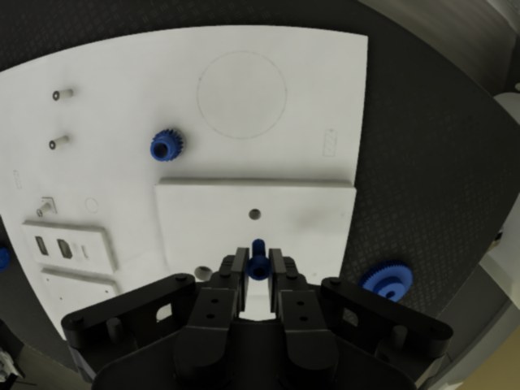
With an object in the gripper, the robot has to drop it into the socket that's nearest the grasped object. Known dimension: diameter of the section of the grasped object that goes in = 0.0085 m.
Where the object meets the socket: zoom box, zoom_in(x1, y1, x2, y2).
zoom_in(200, 180, 300, 280)
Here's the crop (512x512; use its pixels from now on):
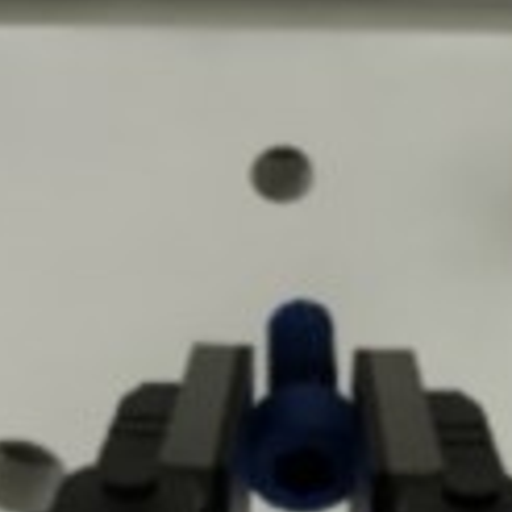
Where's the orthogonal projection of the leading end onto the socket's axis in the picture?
(280, 296)
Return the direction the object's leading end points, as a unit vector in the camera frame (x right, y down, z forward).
[-0.02, -0.40, 0.91]
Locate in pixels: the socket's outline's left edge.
(251, 175)
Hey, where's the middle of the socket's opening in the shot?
(282, 175)
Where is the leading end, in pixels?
(300, 324)
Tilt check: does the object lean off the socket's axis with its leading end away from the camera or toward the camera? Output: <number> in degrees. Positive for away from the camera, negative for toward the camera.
0
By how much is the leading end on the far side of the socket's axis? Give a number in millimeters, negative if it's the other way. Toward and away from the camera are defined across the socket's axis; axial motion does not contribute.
4.2
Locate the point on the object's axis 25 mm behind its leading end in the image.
(303, 450)
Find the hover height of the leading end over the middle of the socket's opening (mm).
32.0 mm
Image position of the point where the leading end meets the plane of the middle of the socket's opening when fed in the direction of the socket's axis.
(300, 201)
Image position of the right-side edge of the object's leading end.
(333, 324)
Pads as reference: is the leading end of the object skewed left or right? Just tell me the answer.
Left
